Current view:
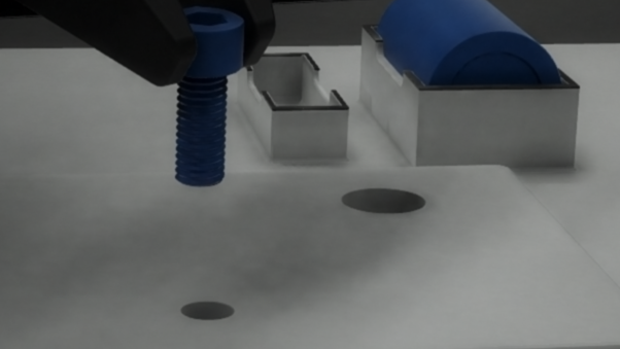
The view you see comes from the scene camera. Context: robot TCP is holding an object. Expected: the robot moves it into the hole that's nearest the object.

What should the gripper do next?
Swing the object's top 6° away from the camera, pivoting on its lower end. Shift the object 2 mm right and 4 mm toward the camera. Then push it straight in.
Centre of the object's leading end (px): x=199, y=178
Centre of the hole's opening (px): x=207, y=310
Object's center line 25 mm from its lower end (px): x=204, y=38
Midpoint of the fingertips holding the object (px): x=223, y=63
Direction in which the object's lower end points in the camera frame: [-0.06, 0.91, 0.40]
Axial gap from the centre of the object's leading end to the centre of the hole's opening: 22 mm
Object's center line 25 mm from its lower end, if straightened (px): x=202, y=34
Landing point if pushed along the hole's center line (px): x=197, y=301
